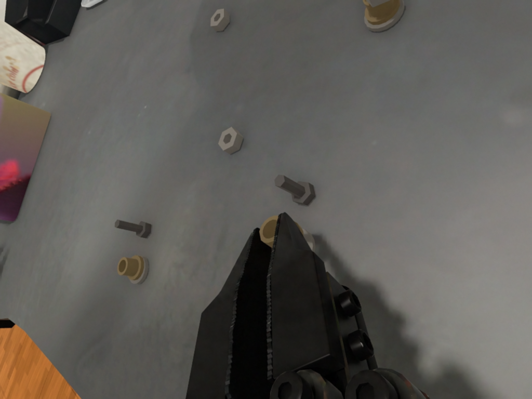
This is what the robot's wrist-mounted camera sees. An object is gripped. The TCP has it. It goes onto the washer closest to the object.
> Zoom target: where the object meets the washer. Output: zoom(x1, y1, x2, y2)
zoom(260, 170, 400, 310)
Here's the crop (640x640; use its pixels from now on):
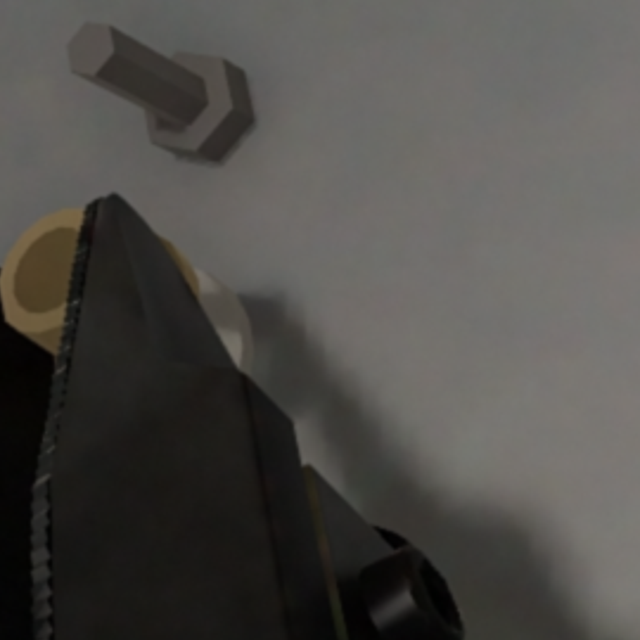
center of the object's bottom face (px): x=122, y=321
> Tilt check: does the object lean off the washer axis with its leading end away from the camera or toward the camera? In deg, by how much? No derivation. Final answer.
toward, 8°
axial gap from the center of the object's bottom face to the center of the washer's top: 17.4 mm
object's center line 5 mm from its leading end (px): x=83, y=293
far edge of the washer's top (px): x=90, y=331
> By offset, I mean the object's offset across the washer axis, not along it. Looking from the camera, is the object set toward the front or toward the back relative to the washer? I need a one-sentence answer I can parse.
It is set toward the front.
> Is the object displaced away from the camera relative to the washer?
No
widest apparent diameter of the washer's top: 184 px
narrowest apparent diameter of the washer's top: 151 px
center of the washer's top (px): x=161, y=353
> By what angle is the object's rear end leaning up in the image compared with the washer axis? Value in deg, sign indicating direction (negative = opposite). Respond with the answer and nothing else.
13
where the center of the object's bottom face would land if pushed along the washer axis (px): x=236, y=357
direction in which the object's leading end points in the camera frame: [0.61, 0.49, 0.62]
